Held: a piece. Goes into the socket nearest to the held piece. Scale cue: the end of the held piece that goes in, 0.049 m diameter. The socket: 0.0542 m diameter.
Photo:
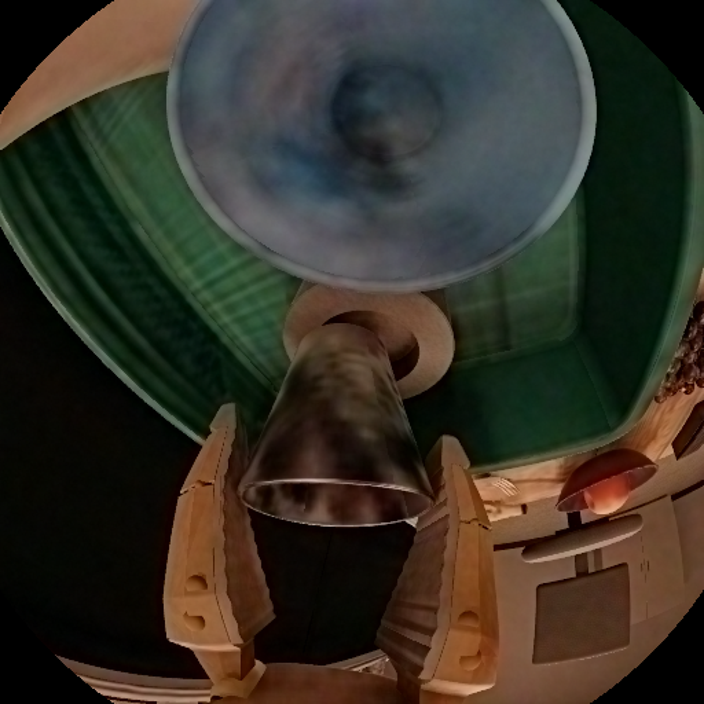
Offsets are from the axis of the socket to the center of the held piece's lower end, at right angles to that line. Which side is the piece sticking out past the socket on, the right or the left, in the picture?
left

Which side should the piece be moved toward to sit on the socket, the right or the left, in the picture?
right

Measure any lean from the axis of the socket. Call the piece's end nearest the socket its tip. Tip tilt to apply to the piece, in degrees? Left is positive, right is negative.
-7°

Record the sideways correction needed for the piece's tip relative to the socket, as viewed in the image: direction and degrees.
Right, 7°
